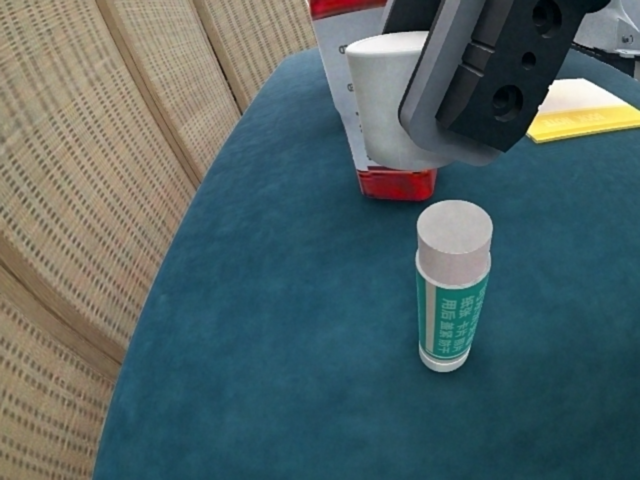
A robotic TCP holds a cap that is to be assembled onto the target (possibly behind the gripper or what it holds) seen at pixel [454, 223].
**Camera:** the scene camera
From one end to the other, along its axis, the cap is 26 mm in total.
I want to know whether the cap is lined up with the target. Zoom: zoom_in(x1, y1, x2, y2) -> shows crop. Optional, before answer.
zoom_in(200, 0, 560, 360)
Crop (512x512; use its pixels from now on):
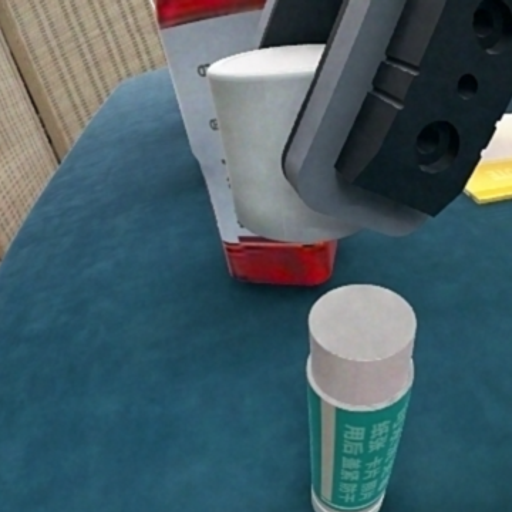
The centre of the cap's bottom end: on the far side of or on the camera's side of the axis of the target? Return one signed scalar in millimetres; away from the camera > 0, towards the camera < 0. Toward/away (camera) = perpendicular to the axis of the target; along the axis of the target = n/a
4
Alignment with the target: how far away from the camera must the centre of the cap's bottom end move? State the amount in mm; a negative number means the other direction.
-4
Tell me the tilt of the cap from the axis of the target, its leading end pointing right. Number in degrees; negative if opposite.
-2.4
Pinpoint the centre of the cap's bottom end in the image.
(306, 204)
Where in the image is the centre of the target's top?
(362, 318)
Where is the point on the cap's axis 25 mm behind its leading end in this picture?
(289, 62)
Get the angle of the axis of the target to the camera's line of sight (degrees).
46.7°
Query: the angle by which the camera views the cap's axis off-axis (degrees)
61.6°
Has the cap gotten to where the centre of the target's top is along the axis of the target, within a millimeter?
no
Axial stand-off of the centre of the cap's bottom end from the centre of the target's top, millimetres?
24 mm
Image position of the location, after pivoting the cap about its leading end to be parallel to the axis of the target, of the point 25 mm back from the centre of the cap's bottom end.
(282, 63)
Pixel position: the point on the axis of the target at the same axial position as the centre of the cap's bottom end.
(361, 213)
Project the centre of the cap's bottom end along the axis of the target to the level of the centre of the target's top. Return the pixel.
(316, 305)
